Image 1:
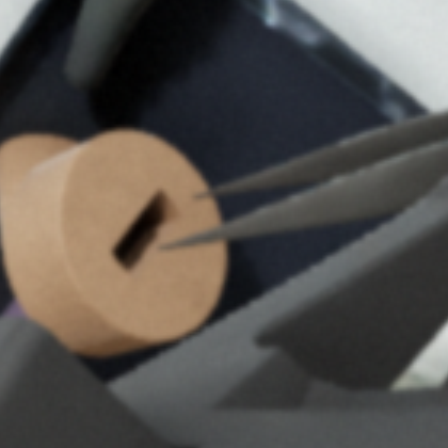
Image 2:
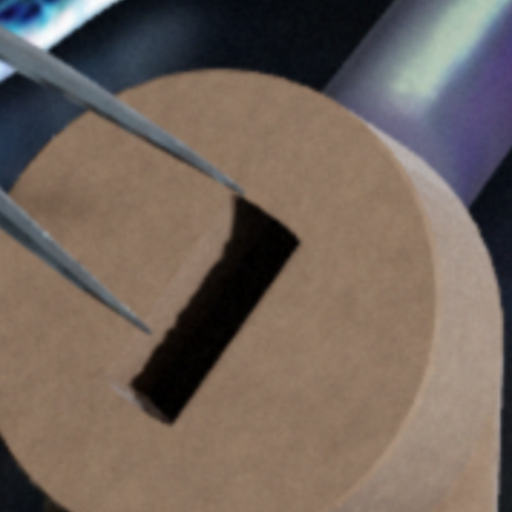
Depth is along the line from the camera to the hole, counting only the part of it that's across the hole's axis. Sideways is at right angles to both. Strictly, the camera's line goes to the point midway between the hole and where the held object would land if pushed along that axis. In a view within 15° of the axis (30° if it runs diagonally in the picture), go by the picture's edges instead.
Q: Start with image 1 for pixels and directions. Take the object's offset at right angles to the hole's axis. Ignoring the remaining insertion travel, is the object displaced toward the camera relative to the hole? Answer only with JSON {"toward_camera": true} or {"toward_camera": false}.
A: {"toward_camera": true}

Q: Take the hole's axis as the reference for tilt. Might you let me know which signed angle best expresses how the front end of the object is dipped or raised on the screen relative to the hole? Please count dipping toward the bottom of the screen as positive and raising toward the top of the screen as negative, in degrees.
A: -4.1°

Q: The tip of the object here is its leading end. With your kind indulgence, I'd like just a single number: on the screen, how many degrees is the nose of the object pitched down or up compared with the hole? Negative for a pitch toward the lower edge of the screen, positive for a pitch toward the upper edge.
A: +4.1°

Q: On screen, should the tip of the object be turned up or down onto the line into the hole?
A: down

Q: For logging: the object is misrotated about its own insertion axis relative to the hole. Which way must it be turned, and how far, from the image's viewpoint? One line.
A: clockwise 2.7 degrees

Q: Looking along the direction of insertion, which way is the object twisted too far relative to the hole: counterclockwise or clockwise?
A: counterclockwise

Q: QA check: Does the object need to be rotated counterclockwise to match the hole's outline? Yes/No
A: No
